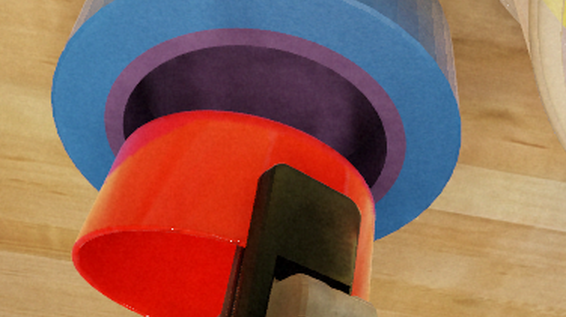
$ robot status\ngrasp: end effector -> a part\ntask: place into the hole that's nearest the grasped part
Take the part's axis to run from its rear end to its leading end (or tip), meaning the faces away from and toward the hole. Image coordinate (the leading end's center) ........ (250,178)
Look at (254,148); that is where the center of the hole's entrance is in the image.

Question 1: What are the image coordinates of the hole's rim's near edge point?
(269,47)

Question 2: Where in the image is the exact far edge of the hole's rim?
(242,223)

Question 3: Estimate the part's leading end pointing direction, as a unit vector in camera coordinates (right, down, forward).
[0.20, -0.84, 0.50]

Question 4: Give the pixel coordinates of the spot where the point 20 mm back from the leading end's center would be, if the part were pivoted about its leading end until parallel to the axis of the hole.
(240,239)

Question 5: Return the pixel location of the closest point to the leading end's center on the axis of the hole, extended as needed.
(250,171)

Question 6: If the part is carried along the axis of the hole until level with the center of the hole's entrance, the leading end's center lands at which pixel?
(253,155)

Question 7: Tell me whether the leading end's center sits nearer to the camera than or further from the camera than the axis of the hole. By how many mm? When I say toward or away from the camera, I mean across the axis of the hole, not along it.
Further, 3.0 mm

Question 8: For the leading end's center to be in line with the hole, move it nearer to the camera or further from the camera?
Nearer

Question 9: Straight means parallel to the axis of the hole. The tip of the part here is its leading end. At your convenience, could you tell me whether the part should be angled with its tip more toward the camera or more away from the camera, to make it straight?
Away

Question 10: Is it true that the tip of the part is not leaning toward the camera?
No

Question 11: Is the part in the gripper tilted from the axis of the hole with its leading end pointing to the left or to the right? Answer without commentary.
Right

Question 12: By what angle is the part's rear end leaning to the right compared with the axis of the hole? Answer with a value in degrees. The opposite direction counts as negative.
-5
